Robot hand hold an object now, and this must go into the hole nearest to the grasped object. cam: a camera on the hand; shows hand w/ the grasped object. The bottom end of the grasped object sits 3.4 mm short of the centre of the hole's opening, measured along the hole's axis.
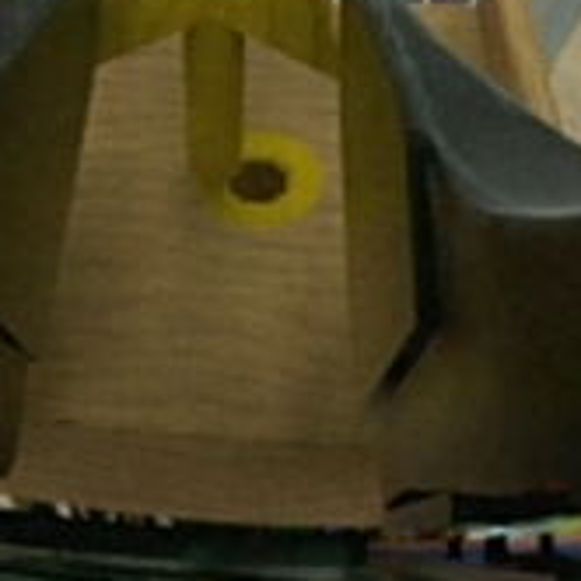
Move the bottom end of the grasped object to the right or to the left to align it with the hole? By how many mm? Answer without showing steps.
7.9 mm right
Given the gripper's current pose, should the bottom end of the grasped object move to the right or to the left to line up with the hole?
right
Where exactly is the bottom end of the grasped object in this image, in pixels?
[215, 169]
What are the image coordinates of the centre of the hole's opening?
[257, 178]
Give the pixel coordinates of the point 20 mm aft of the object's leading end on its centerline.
[214, 92]
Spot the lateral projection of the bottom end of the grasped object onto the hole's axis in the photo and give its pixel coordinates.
[258, 166]
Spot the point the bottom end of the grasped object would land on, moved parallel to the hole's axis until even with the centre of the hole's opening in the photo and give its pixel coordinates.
[215, 180]
